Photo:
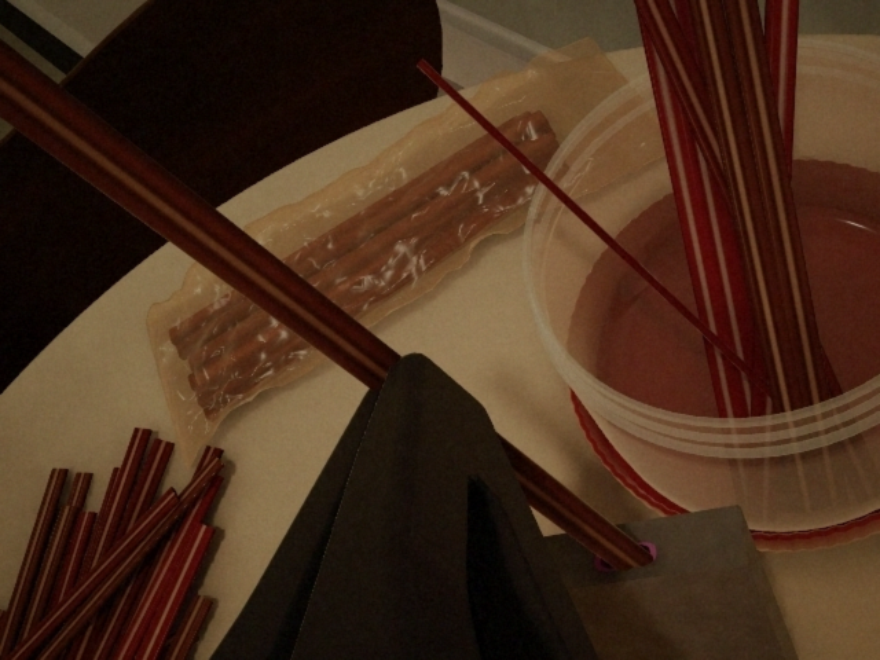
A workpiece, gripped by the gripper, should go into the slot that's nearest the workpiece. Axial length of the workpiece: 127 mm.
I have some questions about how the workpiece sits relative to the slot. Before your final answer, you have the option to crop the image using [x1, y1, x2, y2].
[500, 420, 720, 640]
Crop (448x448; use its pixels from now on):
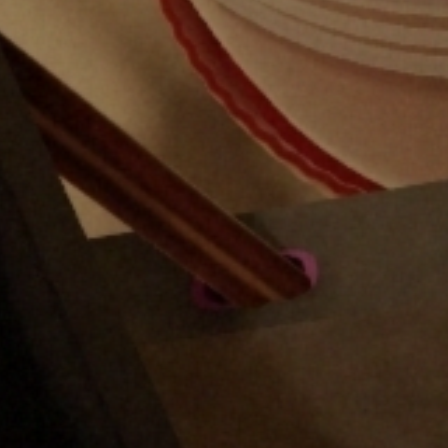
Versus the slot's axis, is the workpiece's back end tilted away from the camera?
no
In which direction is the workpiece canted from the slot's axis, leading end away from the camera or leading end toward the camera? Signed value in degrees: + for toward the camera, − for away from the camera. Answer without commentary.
-6
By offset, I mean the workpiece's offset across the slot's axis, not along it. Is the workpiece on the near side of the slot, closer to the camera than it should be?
Yes
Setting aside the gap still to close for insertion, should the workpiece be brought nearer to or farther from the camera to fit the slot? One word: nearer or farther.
farther
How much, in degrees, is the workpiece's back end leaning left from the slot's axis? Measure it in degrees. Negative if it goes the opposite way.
14
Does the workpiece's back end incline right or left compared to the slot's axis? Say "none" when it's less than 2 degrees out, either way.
left
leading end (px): (273, 291)
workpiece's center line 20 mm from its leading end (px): (137, 188)
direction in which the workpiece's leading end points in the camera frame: [0.58, 0.49, 0.65]
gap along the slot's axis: 1.2 mm
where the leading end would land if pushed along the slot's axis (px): (277, 300)
